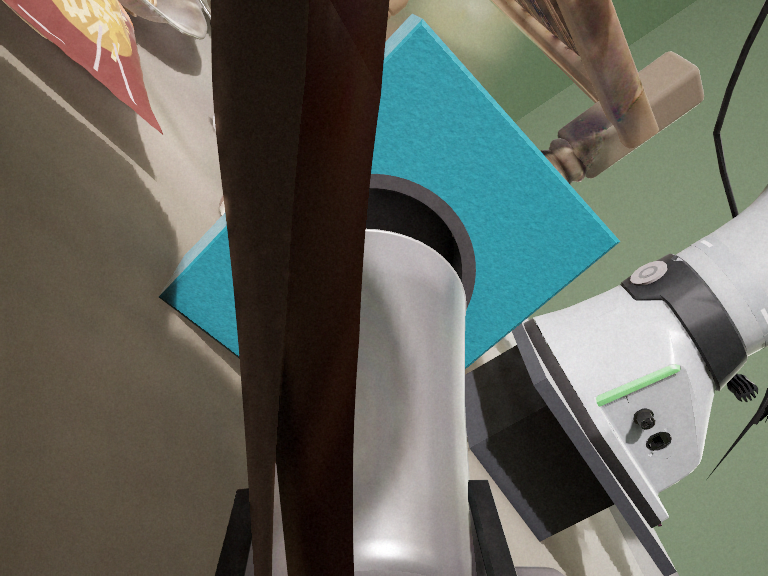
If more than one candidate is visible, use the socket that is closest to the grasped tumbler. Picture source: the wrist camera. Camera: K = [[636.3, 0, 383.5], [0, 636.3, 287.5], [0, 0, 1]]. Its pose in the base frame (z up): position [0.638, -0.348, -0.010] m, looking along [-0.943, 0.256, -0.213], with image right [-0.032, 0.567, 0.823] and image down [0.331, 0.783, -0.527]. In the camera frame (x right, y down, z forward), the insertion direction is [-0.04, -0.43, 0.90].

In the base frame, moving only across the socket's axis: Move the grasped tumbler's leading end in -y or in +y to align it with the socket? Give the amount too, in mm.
5 mm +y
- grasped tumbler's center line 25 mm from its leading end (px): (362, 364)
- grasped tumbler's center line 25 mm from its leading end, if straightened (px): (362, 349)
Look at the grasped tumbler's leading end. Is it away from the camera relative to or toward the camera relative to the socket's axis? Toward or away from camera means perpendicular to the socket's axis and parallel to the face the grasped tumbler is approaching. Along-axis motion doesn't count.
toward
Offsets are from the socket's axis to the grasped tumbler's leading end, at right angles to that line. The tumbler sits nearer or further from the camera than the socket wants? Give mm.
Nearer, 3 mm.
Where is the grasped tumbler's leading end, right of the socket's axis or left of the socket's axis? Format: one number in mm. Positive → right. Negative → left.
-4
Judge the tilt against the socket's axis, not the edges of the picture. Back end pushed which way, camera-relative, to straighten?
Toward the camera.
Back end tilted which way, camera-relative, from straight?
Away from the camera.
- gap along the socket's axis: 40 mm
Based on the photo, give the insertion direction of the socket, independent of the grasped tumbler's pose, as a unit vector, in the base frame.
[-0.99, -0.13, 0.00]
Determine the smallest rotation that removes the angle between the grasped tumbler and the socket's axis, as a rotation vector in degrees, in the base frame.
[1, -8, -13]
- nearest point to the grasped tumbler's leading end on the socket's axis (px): (372, 321)
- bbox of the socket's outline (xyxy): [278, 188, 462, 356]
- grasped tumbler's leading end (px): (361, 314)
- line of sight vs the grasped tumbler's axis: 43 deg
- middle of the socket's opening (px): (370, 277)
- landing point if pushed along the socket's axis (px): (360, 270)
